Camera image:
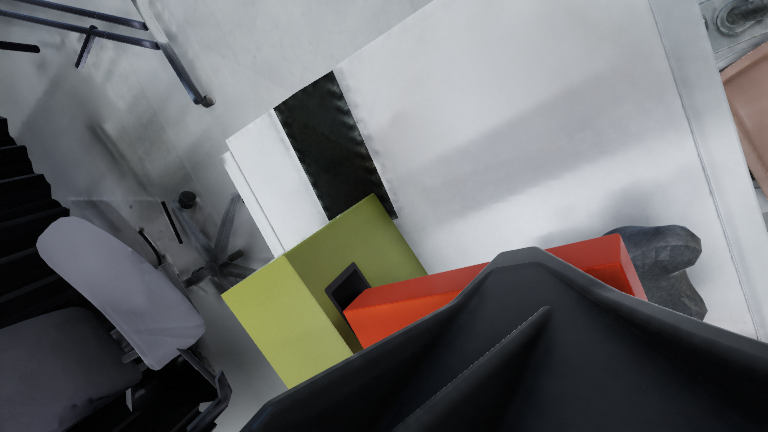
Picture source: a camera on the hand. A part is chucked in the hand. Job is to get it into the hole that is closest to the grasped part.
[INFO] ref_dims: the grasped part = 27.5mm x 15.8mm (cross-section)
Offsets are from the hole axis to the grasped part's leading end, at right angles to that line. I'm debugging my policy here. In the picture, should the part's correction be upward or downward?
Upward
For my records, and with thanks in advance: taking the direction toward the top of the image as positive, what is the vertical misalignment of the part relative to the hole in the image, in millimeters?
-8 mm
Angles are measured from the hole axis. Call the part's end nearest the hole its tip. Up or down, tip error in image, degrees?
Up 8.7°
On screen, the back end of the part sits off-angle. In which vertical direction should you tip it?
Up
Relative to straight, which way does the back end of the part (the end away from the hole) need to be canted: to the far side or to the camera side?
Far side
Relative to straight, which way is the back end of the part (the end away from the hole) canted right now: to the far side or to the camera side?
Camera side
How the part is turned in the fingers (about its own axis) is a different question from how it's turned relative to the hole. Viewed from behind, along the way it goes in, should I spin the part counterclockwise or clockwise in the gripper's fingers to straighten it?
counterclockwise
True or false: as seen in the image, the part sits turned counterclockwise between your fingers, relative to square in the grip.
False
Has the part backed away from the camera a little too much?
No
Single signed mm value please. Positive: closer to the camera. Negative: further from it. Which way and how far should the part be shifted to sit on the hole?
-10
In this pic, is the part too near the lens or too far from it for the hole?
Too near
